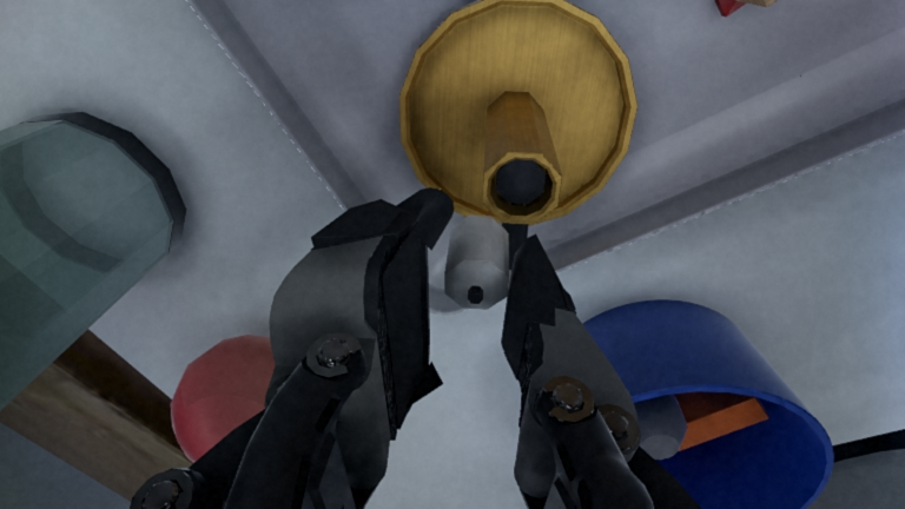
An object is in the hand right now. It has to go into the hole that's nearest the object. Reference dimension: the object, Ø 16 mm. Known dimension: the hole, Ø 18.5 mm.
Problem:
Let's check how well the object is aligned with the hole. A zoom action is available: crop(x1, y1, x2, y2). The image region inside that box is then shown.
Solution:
crop(380, 110, 610, 340)
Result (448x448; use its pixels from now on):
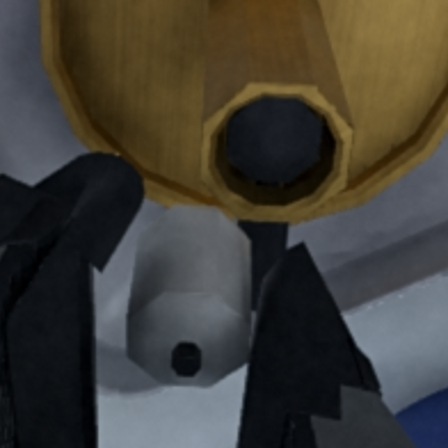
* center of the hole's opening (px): (275, 155)
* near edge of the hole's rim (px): (275, 95)
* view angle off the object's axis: 35°
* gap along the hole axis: 12.1 mm
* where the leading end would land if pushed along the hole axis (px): (196, 207)
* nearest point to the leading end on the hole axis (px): (278, 191)
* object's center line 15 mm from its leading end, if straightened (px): (190, 300)
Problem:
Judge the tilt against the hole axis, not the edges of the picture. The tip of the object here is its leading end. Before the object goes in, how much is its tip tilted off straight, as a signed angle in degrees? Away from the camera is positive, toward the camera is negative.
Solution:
-5°
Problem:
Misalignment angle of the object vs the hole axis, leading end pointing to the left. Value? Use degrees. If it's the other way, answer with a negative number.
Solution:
-1
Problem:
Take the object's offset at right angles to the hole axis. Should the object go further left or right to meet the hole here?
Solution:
right
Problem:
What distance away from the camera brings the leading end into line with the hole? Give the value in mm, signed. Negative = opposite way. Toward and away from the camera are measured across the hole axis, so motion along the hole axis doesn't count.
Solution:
-8.5
